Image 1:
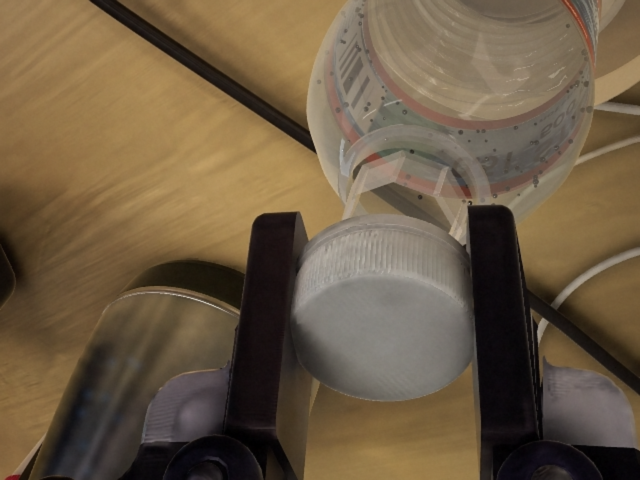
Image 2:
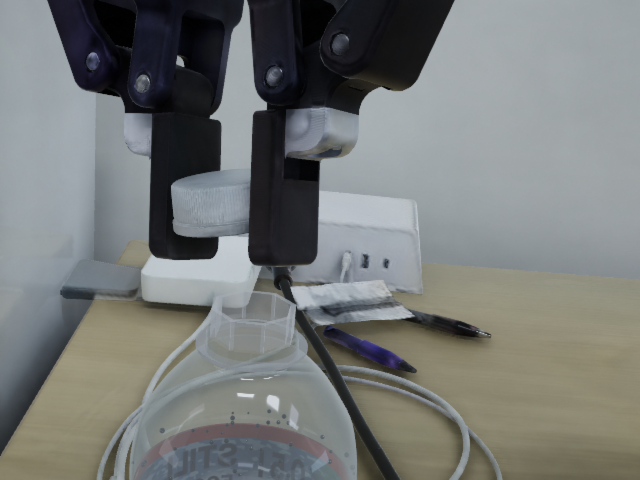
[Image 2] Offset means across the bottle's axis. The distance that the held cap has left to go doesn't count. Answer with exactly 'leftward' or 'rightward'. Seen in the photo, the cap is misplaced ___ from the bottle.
leftward
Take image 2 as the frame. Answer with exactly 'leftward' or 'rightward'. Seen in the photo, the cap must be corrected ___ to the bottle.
rightward
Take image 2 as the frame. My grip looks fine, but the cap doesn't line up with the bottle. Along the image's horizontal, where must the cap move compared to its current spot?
To the right of it.
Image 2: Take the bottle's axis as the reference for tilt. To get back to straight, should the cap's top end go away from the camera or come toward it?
Toward
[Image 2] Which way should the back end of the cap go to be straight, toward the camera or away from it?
Toward the camera, by 7°.
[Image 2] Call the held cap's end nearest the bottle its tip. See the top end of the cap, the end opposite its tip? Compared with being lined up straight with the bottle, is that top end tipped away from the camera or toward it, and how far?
Away from the camera, 7 degrees.
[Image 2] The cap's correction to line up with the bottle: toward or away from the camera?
Away
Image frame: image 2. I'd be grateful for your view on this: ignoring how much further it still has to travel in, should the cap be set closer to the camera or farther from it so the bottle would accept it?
farther
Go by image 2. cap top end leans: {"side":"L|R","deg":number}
{"side":"L","deg":10}
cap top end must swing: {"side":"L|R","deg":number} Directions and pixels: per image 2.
{"side":"R","deg":10}
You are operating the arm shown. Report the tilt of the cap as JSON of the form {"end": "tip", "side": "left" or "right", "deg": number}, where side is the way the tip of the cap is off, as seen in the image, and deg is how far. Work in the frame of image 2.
{"end": "tip", "side": "right", "deg": 10}
